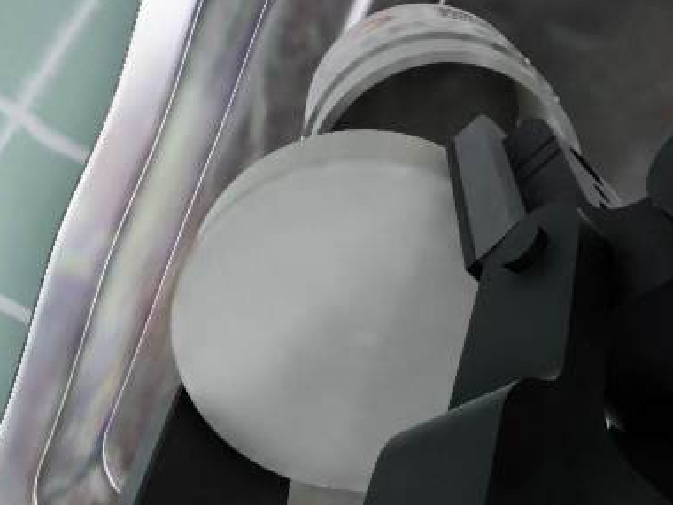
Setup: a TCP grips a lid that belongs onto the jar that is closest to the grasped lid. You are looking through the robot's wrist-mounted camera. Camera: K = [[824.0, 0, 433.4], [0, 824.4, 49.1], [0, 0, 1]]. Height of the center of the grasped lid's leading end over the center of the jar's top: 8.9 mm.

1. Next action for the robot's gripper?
Tilt the lid's back end 5° right and 3° to the near side, pivoting on its leading end. Move the lid 15.4 mm right and 10.3 mm to the near side. Then push it straight on.

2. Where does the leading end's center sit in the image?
[365, 291]

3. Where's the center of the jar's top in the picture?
[445, 189]

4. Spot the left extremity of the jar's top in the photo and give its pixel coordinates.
[304, 216]

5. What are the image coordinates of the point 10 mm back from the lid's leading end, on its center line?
[362, 330]

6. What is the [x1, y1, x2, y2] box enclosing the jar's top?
[304, 52, 582, 316]

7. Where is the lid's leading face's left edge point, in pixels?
[193, 319]

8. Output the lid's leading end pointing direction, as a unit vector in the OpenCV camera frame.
[-0.04, -0.27, 0.96]

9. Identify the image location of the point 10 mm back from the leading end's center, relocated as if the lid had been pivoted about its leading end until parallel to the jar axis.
[367, 326]

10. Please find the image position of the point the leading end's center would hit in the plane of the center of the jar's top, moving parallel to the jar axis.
[363, 265]
